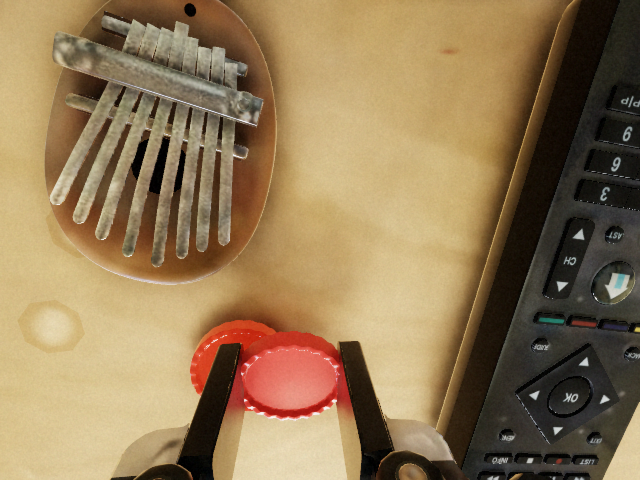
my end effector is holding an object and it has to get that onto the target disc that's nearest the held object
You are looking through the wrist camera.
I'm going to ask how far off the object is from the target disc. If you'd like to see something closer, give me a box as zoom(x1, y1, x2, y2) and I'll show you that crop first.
zoom(160, 170, 470, 480)
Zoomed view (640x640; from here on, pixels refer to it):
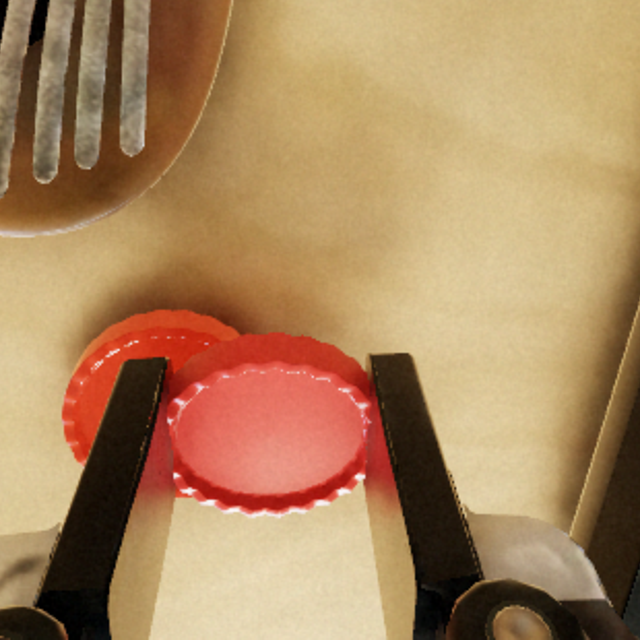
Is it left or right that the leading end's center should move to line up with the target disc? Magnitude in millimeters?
15.6 mm left
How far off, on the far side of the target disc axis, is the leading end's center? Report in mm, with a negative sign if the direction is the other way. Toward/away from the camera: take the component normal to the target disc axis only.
-6.8
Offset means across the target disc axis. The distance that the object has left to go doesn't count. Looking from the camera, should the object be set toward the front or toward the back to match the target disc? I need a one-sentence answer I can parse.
It should be set toward the back.
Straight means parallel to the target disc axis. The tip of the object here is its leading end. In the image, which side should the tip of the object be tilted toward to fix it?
Left
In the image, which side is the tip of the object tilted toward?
Right
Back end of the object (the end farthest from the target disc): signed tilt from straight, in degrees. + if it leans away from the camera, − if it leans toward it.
13°
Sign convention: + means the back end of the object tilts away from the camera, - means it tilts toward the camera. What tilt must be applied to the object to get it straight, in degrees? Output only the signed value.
-13
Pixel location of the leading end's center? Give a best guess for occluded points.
[271, 411]
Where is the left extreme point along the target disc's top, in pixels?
[59, 418]
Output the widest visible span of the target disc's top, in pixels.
208
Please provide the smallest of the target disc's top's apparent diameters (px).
174
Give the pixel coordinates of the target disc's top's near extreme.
[169, 327]
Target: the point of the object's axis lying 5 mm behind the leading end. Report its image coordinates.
[270, 440]
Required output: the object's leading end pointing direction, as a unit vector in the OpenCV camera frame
[-0.06, -0.47, 0.88]
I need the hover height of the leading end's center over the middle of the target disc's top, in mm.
7.4
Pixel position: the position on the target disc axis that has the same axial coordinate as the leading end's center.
[160, 451]
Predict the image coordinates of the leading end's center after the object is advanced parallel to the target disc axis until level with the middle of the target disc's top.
[269, 381]
